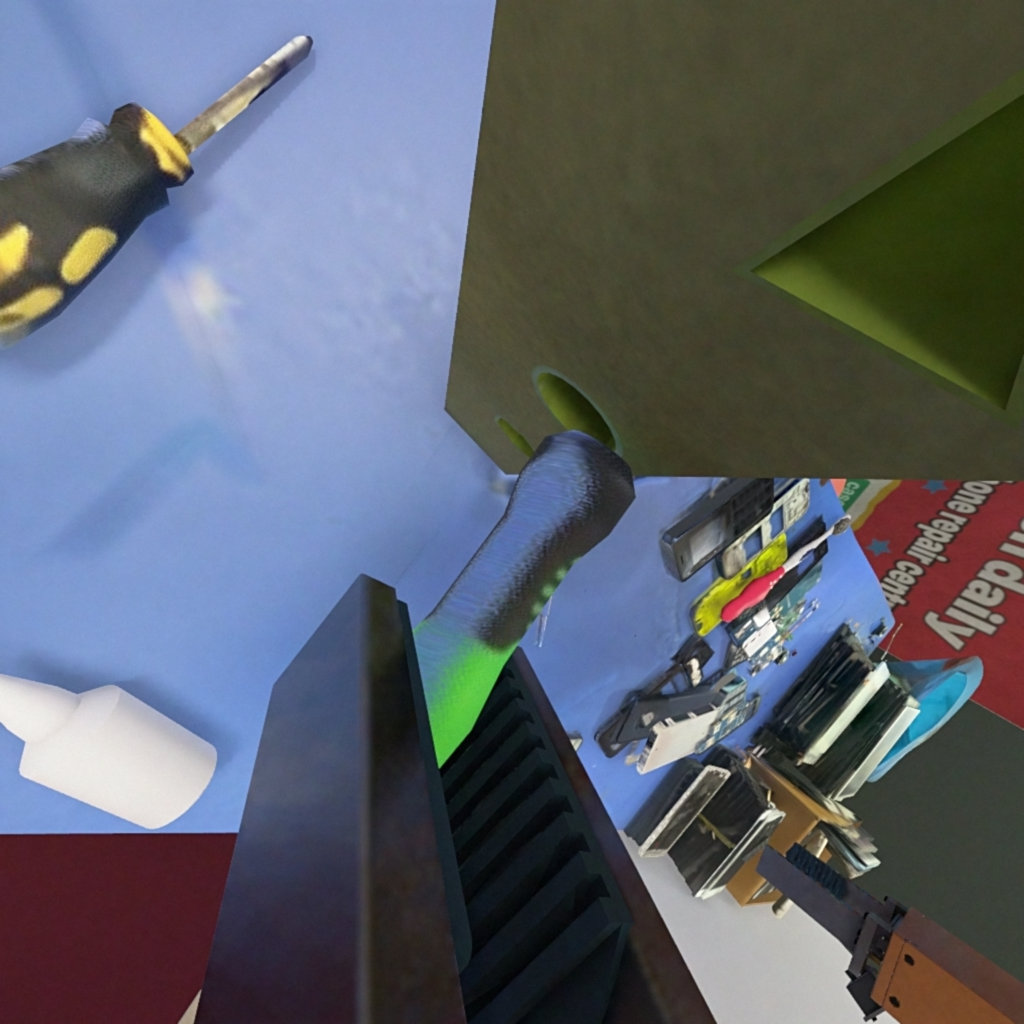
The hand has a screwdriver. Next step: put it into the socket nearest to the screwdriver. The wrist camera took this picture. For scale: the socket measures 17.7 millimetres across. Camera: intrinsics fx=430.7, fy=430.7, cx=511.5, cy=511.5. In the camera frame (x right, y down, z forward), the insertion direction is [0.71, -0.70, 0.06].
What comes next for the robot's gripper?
Tilt the screwdriver's tail end 10.0° toward the top of the picture and 4.1° nearer to the camera, pivoting on its leading end. Move the screwdriver 6.9 mm toward the top of the picture and 7.7 mm further from the camera. Then push it straight in.
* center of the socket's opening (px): (575, 415)
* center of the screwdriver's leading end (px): (600, 452)
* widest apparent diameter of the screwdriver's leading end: 92 px
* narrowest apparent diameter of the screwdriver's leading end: 20 px
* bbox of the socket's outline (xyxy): [537, 372, 615, 454]
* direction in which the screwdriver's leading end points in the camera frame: [0.58, -0.81, -0.01]
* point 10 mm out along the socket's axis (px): (532, 457)
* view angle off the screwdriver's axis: 77.6°
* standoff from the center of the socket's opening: 3.8 mm
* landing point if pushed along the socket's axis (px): (618, 434)
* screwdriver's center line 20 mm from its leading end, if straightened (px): (503, 548)
